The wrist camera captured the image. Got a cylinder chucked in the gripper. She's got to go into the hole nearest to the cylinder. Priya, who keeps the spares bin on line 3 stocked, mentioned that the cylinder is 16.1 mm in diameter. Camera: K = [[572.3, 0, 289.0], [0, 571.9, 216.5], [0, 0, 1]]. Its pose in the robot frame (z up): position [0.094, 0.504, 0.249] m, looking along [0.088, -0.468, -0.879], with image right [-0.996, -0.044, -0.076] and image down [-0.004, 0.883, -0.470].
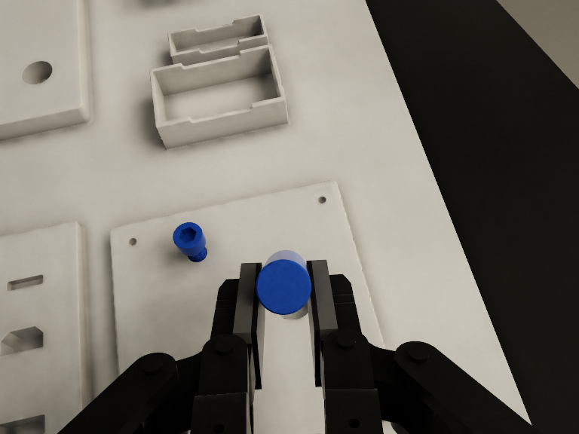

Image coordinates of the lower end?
x=285, y=271
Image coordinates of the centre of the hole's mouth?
x=292, y=300
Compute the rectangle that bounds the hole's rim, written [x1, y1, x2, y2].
[272, 281, 312, 319]
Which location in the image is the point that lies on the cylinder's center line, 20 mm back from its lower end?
x=284, y=276
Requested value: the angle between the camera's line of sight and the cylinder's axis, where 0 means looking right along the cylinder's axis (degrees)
5 degrees
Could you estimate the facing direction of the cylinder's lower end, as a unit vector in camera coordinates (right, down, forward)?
[0.01, 0.00, 1.00]
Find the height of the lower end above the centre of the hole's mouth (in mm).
36 mm
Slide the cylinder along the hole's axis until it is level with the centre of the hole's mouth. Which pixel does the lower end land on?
x=292, y=303
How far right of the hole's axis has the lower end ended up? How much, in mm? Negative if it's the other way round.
0
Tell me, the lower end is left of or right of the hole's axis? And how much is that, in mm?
0 mm
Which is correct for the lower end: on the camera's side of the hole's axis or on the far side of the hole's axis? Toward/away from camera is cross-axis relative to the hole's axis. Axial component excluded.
camera's side
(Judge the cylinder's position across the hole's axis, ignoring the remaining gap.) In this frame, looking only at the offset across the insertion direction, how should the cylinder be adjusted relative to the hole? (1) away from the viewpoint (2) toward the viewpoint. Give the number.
1
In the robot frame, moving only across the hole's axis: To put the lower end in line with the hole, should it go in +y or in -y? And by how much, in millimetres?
-y, 2 mm
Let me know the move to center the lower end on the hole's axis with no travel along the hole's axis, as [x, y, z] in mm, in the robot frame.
[0.1, -1.6, 0.0]
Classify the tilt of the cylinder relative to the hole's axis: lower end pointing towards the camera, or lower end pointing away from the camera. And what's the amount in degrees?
away, 28 degrees
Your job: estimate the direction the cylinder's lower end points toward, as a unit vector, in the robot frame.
[0.08, -0.47, -0.88]
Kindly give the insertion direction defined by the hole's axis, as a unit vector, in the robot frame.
[0.00, 0.00, -1.00]
